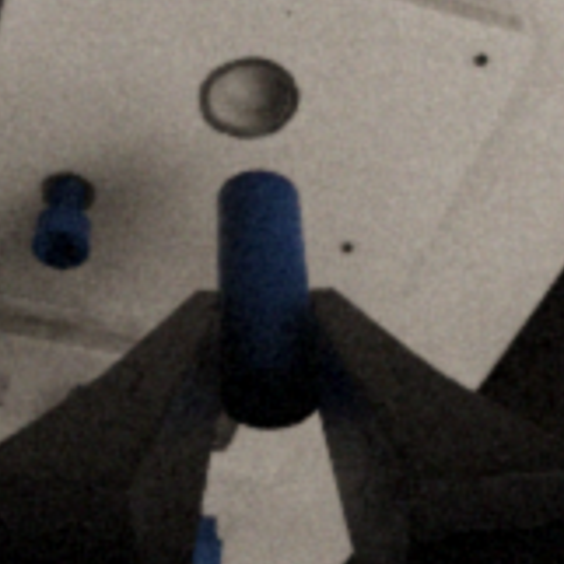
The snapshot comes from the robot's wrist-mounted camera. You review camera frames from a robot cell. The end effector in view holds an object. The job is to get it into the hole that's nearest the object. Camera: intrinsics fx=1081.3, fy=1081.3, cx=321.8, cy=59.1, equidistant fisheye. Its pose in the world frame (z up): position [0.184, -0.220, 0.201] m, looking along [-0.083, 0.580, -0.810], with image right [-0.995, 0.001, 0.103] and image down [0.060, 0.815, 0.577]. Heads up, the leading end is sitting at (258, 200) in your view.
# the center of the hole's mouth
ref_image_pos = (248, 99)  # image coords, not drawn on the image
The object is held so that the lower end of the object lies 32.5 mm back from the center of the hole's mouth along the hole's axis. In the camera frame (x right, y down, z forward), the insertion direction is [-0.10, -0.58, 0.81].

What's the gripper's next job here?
It's lined up and straight, so guide it straight in.
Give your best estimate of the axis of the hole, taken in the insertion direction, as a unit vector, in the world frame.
[0.00, 0.00, -1.00]
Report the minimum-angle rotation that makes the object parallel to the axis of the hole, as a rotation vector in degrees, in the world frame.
[-2, -1, 0]
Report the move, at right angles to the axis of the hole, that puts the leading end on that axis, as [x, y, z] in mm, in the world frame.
[0.2, 0.3, 0.0]
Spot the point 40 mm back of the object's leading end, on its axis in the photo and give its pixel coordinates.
(266, 358)
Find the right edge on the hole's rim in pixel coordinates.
(288, 95)
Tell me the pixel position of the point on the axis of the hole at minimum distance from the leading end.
(257, 201)
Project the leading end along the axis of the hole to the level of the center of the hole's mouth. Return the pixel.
(249, 97)
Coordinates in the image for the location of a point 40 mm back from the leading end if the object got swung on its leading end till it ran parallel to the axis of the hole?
(272, 362)
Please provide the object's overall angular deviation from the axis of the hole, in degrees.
2.2°
